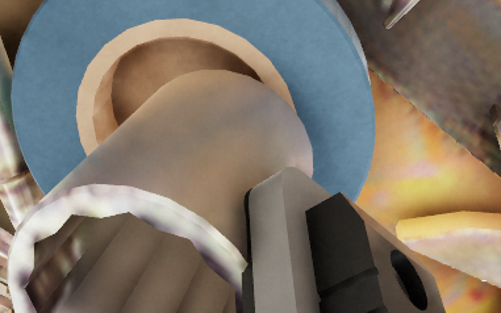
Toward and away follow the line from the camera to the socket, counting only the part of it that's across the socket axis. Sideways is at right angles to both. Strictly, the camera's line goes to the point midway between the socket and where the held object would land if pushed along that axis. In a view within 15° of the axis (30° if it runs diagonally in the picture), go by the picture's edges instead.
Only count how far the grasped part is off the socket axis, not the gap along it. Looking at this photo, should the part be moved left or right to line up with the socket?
It should be moved left.
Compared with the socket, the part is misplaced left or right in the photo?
Right
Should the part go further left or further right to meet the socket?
left
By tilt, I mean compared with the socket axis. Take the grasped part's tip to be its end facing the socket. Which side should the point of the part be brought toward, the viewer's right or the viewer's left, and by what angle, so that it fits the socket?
The viewer's left, 6°
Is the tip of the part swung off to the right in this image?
Yes.
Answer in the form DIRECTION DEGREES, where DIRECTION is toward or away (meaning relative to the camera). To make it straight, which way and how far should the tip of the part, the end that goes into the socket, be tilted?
away 3
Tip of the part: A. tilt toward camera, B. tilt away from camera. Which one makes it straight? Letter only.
B
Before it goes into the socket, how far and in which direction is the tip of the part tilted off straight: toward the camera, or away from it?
3° toward the camera
